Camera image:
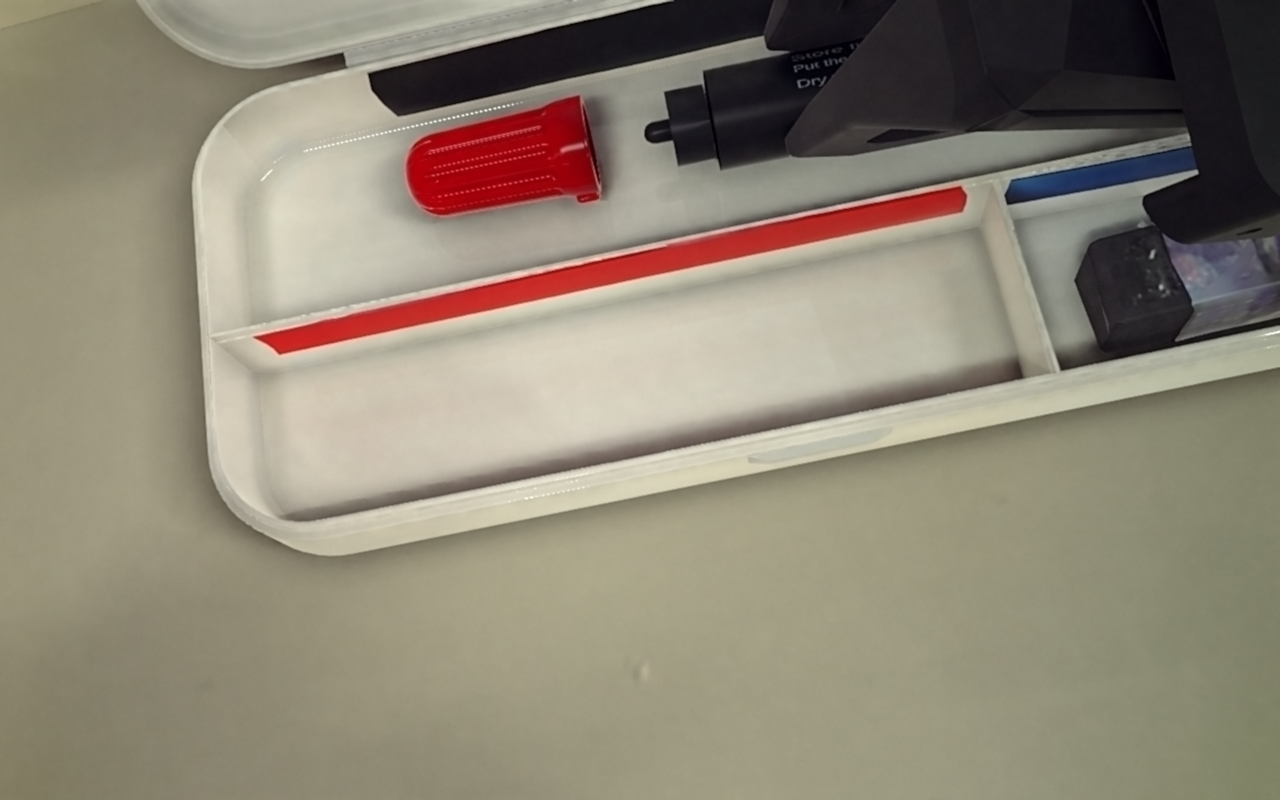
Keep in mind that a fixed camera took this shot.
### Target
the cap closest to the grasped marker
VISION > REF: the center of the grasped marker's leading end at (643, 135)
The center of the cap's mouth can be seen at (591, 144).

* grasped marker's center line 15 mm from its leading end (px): (725, 118)
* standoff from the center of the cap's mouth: 9.7 mm
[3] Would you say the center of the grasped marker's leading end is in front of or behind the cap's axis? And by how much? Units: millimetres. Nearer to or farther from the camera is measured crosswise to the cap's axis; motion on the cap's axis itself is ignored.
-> Can't tell exactly from this view: somewhere between 8.0 mm in front and 6.0 mm behind. I'd look again from closer, or from another side.
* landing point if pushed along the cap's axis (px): (590, 145)
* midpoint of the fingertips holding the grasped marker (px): (806, 95)
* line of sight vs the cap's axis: 87 degrees
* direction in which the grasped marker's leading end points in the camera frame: [-0.98, 0.18, 0.06]
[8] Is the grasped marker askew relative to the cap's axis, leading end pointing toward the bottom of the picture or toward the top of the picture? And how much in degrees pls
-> 0 degrees
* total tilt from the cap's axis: 0 degrees
